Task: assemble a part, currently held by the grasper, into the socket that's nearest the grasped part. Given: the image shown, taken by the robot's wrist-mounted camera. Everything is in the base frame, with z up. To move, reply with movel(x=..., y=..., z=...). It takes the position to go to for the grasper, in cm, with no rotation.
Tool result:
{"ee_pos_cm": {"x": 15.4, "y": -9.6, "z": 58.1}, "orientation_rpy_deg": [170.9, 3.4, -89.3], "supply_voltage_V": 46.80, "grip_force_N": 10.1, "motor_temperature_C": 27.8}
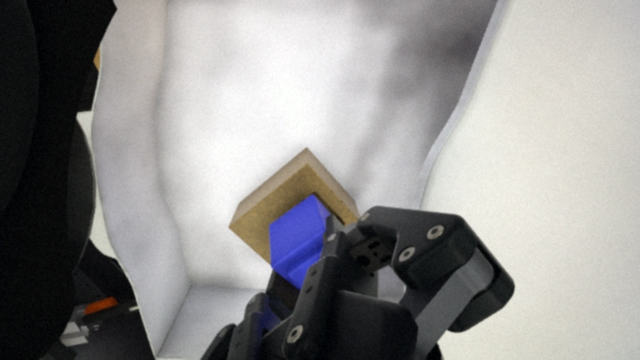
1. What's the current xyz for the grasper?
{"x": 15.4, "y": -9.6, "z": 58.1}
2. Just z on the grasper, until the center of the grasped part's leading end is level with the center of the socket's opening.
movel(x=15.4, y=-9.6, z=57.6)
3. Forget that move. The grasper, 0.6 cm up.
movel(x=15.4, y=-9.6, z=58.7)
